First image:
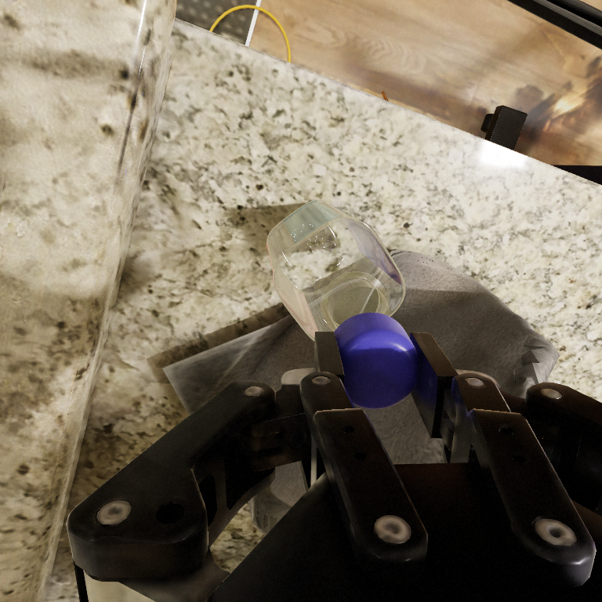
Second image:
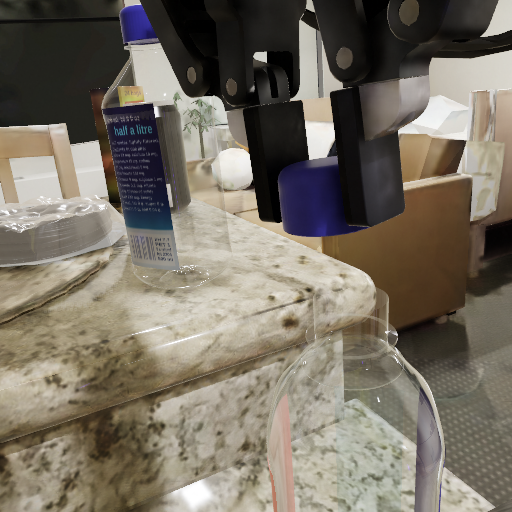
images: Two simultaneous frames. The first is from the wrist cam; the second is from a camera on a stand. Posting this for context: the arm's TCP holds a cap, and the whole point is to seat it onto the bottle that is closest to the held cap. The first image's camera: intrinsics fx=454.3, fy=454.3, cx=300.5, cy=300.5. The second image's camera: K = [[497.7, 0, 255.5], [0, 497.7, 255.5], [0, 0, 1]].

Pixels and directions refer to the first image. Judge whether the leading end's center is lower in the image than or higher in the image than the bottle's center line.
Lower

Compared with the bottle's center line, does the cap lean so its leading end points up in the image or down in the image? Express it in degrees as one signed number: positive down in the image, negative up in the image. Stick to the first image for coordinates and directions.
-1

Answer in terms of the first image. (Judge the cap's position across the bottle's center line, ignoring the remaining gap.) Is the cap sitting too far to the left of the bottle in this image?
Yes

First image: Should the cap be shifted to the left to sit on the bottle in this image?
No

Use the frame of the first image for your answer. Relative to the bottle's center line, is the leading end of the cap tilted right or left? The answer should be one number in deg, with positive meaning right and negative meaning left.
4
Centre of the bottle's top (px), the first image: [361, 314]
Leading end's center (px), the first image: [368, 350]
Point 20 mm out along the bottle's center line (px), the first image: [373, 331]
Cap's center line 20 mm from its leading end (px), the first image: [378, 375]
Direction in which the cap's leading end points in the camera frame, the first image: [-0.03, -0.32, 0.95]
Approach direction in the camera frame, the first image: [-0.10, -0.30, 0.95]
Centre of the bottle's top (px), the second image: [350, 297]
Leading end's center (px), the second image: [331, 223]
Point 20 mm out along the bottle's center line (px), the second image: [349, 241]
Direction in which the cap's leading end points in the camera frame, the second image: [0.14, 0.95, 0.29]
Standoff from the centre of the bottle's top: 26.9 mm
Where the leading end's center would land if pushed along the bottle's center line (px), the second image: [333, 299]
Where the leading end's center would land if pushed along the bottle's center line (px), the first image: [353, 325]
